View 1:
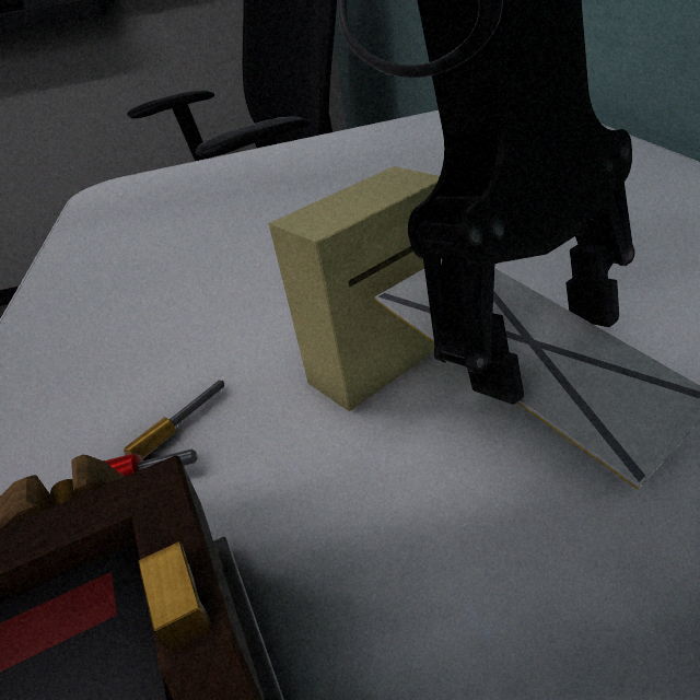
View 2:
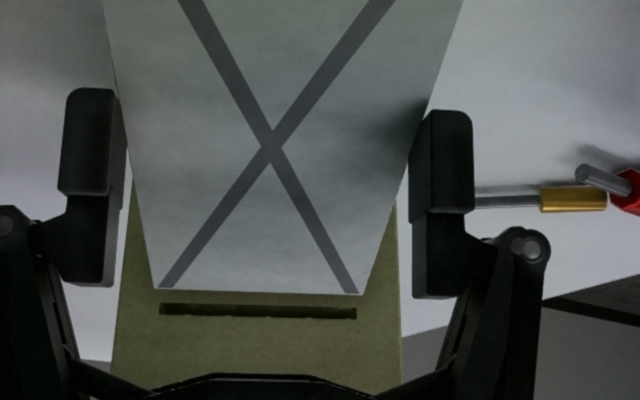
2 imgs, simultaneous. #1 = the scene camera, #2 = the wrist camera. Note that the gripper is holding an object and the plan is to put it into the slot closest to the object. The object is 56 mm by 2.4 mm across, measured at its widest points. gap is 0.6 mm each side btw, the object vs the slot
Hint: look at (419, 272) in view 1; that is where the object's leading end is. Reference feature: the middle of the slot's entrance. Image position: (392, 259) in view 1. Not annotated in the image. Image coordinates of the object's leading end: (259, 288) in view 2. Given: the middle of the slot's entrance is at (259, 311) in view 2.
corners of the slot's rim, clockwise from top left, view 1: (348, 281), (432, 233), (433, 240), (349, 287)
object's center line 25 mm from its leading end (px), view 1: (459, 298)
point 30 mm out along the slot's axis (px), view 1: (439, 277)
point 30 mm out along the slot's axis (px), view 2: (259, 282)
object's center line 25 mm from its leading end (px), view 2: (263, 240)
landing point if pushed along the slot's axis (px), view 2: (259, 304)
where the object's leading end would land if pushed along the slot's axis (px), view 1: (393, 263)
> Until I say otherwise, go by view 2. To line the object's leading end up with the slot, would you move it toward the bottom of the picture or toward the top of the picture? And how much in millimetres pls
2 mm down
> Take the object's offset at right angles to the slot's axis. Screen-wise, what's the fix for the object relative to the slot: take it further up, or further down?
Take it further down on the screen.
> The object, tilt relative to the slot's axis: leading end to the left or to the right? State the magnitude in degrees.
1° left
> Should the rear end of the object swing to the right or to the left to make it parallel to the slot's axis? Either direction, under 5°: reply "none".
none
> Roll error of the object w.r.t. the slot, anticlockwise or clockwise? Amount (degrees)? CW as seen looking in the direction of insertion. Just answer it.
0°
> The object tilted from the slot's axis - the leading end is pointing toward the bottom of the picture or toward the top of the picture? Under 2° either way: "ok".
down
